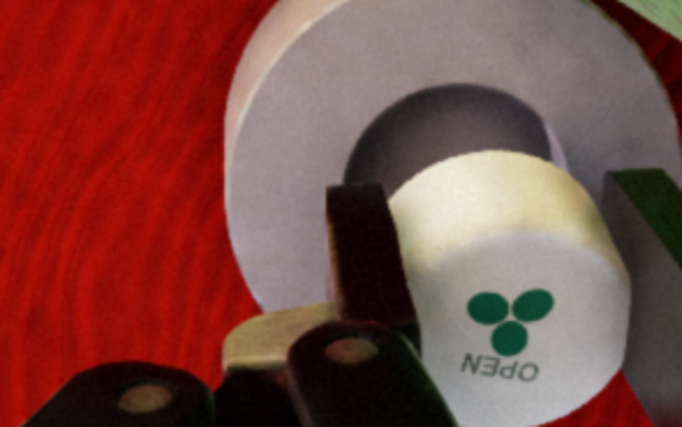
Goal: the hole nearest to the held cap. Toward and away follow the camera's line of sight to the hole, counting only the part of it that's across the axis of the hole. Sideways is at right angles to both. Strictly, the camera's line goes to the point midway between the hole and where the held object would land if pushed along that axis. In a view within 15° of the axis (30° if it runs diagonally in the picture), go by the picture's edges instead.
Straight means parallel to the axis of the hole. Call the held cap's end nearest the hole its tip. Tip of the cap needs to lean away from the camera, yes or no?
Yes
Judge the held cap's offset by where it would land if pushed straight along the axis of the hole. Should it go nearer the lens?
Yes
